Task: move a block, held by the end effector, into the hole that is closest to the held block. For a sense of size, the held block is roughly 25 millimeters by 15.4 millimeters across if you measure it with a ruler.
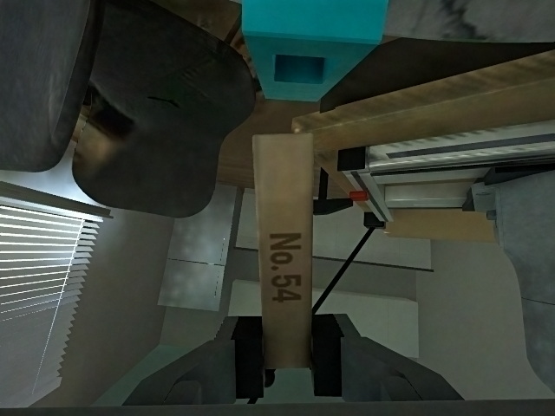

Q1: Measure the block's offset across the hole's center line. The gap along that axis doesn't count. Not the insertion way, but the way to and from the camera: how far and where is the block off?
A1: 4 mm too close to the camera
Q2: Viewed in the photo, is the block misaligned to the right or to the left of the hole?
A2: Left
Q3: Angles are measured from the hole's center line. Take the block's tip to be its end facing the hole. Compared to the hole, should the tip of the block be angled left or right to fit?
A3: Right.
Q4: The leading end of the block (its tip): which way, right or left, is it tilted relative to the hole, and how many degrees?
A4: Left, 5°
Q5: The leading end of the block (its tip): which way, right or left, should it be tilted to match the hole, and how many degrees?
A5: Right, 5°
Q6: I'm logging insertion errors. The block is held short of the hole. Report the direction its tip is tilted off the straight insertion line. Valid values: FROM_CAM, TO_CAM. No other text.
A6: FROM_CAM
